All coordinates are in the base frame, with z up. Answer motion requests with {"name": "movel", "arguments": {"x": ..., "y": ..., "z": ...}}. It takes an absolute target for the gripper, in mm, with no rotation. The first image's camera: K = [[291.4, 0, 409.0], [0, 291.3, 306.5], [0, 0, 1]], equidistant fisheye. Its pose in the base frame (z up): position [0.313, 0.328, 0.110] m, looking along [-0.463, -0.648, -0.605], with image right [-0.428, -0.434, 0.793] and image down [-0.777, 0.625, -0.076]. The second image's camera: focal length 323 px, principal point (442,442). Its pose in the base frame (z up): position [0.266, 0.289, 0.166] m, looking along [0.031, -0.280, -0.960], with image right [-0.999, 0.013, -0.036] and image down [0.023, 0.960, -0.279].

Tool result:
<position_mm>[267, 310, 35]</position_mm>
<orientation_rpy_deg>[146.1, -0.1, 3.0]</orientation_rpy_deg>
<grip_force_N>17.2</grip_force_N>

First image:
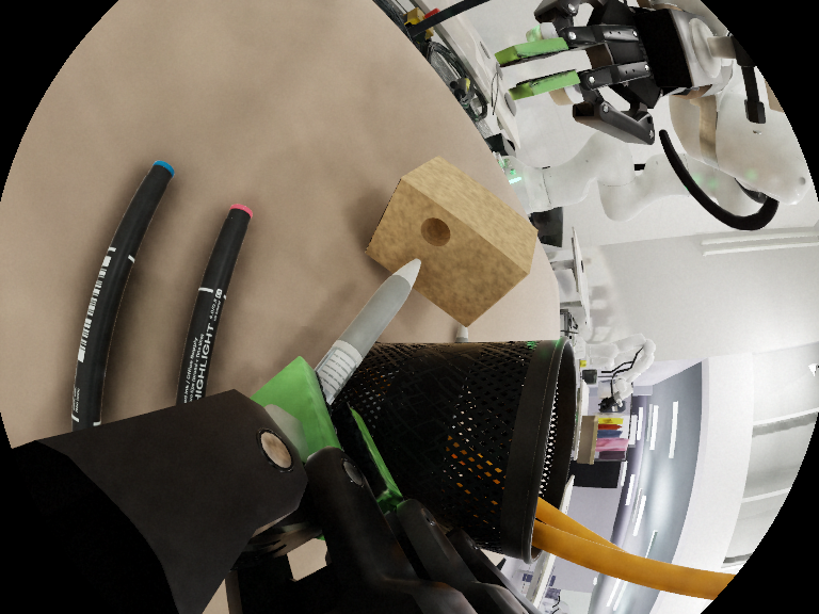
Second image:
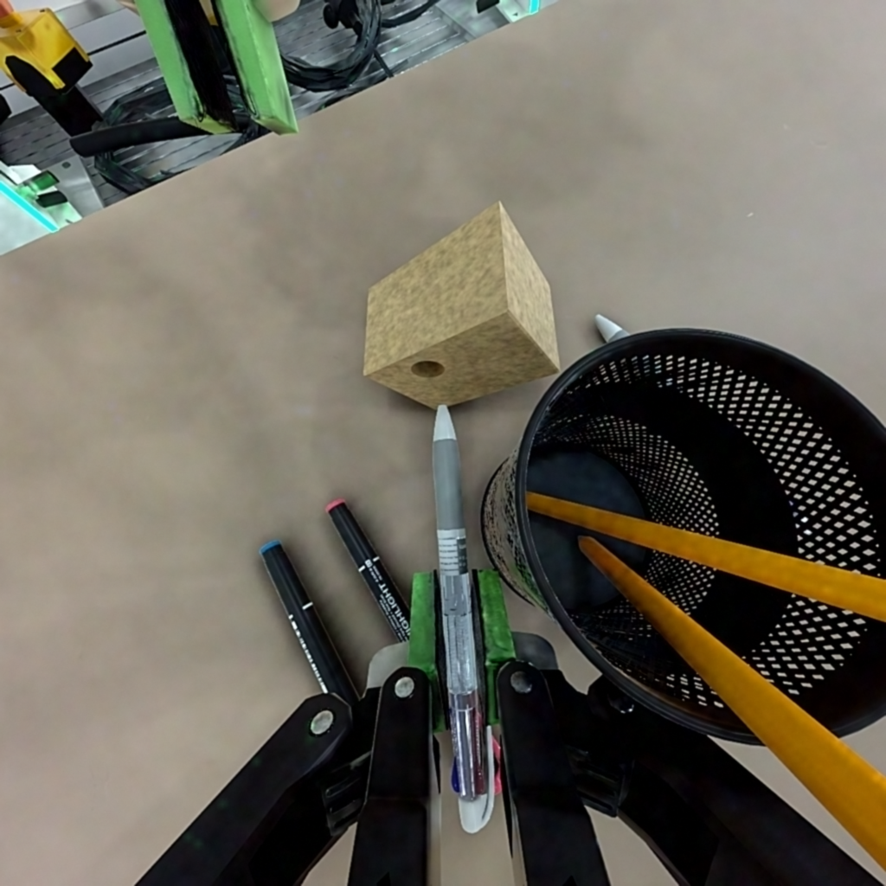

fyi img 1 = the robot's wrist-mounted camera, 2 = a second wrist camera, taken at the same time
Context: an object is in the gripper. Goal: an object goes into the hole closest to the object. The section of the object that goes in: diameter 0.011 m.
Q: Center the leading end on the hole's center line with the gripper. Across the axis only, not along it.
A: {"name": "movel", "arguments": {"x": 273, "y": 310, "z": 40}}
